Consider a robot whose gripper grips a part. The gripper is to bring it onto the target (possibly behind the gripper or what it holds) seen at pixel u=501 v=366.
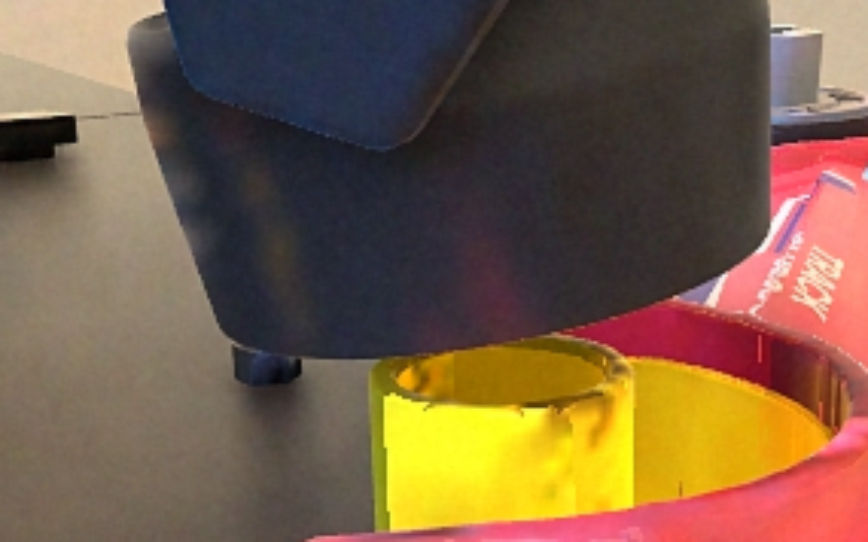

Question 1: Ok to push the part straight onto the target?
Not yet. Tilt the part's upper end 9° right, pivoting on its leading end. Shift the part 1 mm right and 9 mm closer to the camera. Then guide it straight on.
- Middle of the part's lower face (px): (491, 263)
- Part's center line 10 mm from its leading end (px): (469, 139)
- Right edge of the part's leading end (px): (769, 215)
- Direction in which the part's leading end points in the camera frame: [0.17, 0.92, 0.36]
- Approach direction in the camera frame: [0.02, 0.94, 0.35]
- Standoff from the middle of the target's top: 6 mm
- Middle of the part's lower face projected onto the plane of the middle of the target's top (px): (493, 334)
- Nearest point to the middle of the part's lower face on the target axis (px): (499, 291)
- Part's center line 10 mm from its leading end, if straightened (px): (489, 137)
